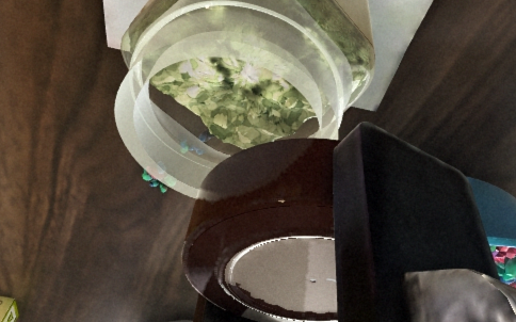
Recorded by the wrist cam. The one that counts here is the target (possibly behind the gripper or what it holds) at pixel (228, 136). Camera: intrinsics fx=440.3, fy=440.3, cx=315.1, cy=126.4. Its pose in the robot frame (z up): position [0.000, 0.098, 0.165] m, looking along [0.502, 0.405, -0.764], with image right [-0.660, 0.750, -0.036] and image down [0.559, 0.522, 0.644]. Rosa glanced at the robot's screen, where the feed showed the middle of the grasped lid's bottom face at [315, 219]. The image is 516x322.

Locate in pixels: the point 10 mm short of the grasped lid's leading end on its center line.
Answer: [313, 268]
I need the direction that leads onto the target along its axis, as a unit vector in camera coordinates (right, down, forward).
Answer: [0.04, -0.64, 0.76]
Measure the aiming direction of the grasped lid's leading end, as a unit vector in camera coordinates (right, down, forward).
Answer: [0.04, -0.69, 0.73]
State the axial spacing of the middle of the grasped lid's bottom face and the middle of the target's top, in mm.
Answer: 3.5 mm
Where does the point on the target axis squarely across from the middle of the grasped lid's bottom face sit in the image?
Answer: [224, 150]
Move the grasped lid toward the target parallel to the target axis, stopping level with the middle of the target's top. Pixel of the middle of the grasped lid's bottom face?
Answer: [316, 205]
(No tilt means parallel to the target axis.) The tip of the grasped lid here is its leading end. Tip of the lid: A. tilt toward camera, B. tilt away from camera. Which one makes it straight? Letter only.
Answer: B
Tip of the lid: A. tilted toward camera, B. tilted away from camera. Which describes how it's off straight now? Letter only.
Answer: A
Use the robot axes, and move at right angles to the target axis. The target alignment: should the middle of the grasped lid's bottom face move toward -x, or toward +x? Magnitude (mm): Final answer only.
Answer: -x, 3.1 mm
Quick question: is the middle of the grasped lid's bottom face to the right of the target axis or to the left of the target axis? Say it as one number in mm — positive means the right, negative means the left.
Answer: +17.7
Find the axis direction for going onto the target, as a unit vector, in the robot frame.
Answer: [0.00, 0.00, -1.00]
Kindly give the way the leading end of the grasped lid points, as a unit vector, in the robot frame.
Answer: [-0.05, -0.03, -1.00]
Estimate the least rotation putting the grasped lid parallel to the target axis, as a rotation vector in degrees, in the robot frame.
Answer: [2, -3, 0]
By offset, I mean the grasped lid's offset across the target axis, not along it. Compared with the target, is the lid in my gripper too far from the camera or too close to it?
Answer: It's too far from the camera.
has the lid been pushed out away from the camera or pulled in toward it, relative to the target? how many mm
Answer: pushed out away from the camera, 14.9 mm
